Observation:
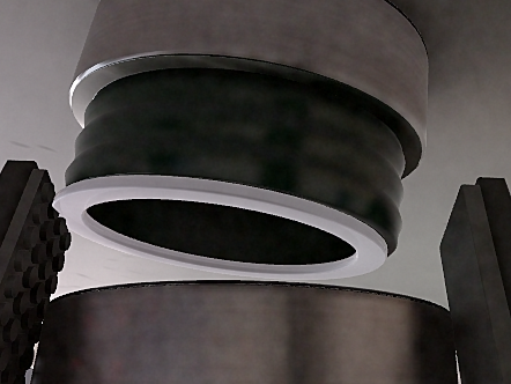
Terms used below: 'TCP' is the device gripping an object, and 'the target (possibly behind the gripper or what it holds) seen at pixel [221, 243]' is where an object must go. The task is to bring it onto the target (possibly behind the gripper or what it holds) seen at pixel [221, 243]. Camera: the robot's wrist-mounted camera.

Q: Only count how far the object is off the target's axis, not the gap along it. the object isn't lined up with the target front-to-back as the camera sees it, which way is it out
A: back, away from the camera
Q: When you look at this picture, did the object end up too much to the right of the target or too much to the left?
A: right
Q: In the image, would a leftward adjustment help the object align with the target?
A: Yes
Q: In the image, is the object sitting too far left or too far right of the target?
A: Right
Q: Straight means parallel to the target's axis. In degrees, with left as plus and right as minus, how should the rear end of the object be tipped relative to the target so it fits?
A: +6°
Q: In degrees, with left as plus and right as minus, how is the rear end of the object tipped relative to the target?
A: -6°
